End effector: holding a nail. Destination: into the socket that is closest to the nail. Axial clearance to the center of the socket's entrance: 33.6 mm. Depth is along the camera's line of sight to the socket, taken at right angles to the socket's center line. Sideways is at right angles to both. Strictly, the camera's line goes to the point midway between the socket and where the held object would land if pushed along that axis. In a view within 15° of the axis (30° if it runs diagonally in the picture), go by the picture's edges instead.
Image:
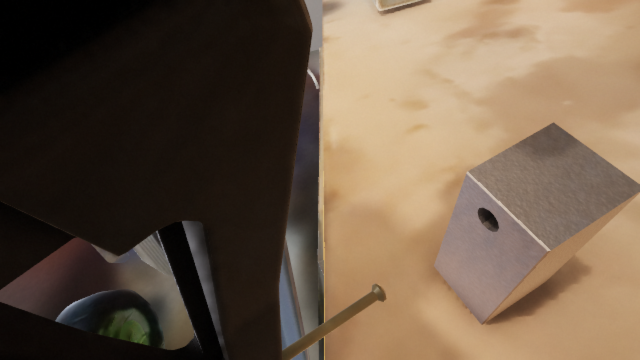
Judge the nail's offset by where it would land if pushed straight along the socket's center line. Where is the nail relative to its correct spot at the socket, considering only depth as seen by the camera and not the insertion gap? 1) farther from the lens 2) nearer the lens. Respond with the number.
1
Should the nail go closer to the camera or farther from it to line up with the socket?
Closer
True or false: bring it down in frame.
False
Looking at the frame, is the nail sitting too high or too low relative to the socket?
Too low
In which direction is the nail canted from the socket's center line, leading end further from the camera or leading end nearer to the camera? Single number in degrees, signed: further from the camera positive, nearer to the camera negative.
11
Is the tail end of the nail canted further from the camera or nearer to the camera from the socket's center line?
Nearer
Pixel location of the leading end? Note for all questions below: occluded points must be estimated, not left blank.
(381, 290)
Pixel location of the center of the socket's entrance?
(487, 219)
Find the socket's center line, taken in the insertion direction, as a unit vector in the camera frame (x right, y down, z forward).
[0.87, -0.45, 0.21]
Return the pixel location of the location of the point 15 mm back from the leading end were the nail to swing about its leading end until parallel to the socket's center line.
(329, 323)
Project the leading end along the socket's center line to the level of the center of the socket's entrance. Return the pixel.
(487, 225)
